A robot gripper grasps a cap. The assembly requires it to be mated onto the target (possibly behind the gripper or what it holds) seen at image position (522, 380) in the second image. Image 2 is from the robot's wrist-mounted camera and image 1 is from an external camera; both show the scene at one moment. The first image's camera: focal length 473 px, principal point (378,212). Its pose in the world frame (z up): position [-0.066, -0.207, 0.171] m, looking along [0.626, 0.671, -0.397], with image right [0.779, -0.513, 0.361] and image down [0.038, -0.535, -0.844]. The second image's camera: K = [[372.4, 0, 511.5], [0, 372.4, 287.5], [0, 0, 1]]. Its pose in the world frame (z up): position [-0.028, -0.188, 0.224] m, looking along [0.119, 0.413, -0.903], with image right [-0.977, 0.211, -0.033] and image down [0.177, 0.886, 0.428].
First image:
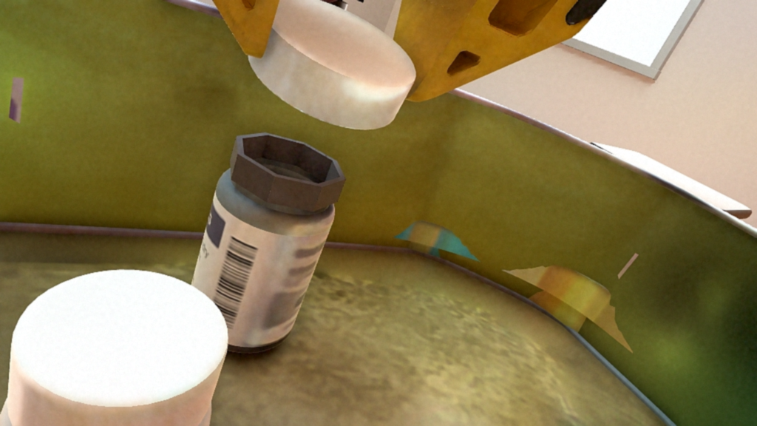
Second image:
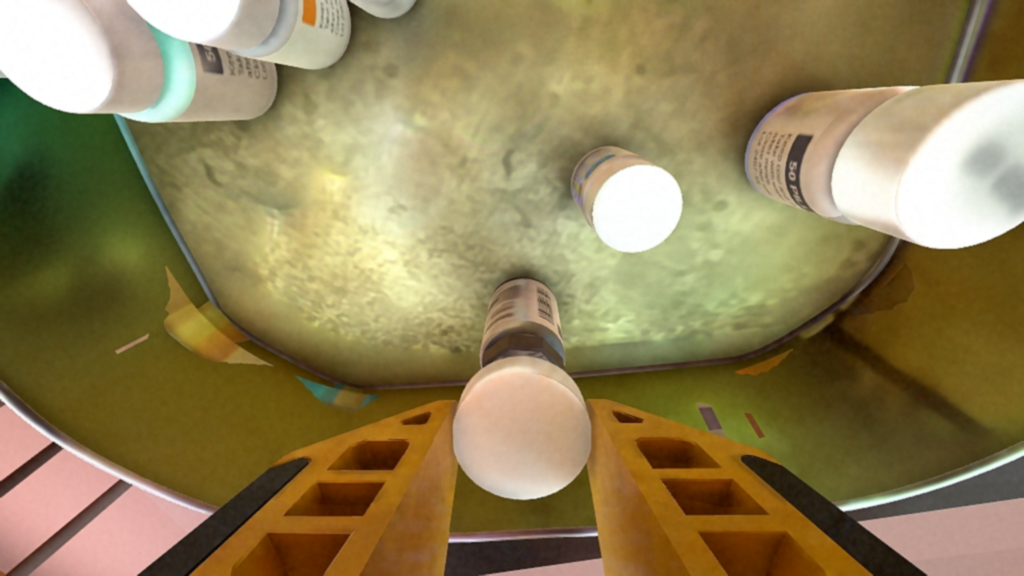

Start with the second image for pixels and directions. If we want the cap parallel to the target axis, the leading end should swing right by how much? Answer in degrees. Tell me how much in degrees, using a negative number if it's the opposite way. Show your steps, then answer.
Leading end at (521,415)
10 mm back along its center line: (521,438)
If it were straight, that would be at (521,446)
The difference has a component of 0.3 px right
At about 4.25 px/mm, that's 0.3 / 4.25 = 0.1 mm
Its back end leans asin(0.1 / 10) = 1° that way, so its leading end points left
Answer: 1

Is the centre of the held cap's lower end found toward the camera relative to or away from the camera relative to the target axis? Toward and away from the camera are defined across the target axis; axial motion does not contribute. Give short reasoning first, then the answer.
The second image: leading end at (521,415), target at (522,380)
The first image: leading end at (325,82), target at (291,157)
Let g be the gap along the axis, d the offset away from the second image's camera, and s the offset to the right in the second image
s ≈ 0.0 mm
In the second image it looks 8.8 mm out along the axis: 0.63 g + 0.77 d = 8.8
In the first image it looks 17.5 mm out along the axis: 0.93 g + 0.34 d - 0.11 s = 17.5
Solving: g = 20.9 mm, d = -5.7 mm
Answer: Toward

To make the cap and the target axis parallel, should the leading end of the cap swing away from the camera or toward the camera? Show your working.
If it were straight, the cap would be seen about 44° from end-on
It's seen about 30° from end-on
Its back end leans 44 - 30 = 14° toward the camera, so its leading end points away from the camera
Answer: Toward
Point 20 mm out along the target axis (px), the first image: (317,78)
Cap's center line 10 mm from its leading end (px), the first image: (343,39)
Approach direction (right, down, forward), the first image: [-0.36, 0.84, 0.40]
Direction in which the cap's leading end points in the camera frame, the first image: [-0.43, 0.69, 0.58]
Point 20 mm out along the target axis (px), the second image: (521,429)
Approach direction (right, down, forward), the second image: [0.03, -0.43, 0.90]
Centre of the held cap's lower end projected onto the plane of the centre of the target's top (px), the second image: (522,366)
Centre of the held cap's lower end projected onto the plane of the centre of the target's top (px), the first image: (296,168)
